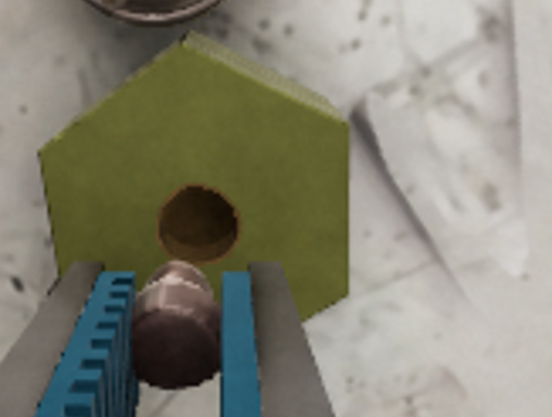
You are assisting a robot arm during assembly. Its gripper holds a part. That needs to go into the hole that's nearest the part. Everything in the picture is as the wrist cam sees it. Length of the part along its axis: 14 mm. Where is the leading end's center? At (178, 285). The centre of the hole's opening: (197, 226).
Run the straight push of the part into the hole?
Not yet. Tilt the part's rear end 9° to the near side, pivoting on its leading end. Shift the part 2 mm right and 2 mm to the far side. Then push it straight in.

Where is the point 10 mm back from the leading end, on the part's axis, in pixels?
(174, 330)

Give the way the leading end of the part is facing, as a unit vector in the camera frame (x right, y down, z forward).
[0.06, -0.54, 0.84]

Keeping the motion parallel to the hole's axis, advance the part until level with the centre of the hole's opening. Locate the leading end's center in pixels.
(188, 215)
